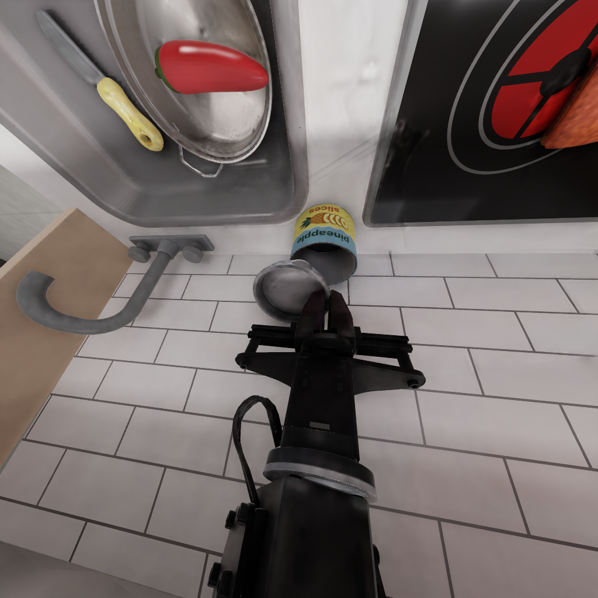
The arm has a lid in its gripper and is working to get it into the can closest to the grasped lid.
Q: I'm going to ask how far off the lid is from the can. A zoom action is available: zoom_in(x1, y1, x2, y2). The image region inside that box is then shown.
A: zoom_in(190, 150, 410, 370)
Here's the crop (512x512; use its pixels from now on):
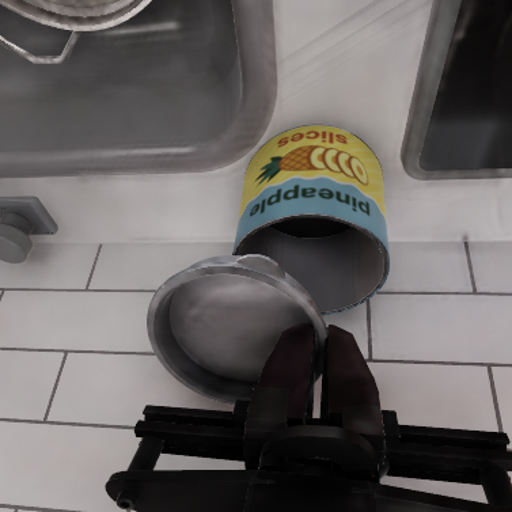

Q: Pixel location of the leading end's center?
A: [241, 325]

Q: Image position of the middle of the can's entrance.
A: [307, 272]

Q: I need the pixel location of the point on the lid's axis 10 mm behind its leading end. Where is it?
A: [235, 343]

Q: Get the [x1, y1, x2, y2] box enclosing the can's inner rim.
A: [235, 217, 384, 313]

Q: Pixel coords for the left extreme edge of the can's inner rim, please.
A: [234, 266]

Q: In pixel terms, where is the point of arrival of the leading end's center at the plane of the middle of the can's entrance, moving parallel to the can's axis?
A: [249, 263]

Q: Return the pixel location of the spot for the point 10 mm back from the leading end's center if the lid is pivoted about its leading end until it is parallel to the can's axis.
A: [238, 348]

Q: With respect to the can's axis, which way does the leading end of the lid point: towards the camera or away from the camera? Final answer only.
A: away

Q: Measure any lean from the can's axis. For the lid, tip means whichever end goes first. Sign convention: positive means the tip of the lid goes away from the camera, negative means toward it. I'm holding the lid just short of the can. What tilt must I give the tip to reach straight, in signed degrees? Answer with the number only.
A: -19

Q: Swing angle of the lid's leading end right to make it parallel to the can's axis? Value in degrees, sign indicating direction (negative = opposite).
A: -5

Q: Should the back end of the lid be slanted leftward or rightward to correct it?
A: It should be slanted rightward.
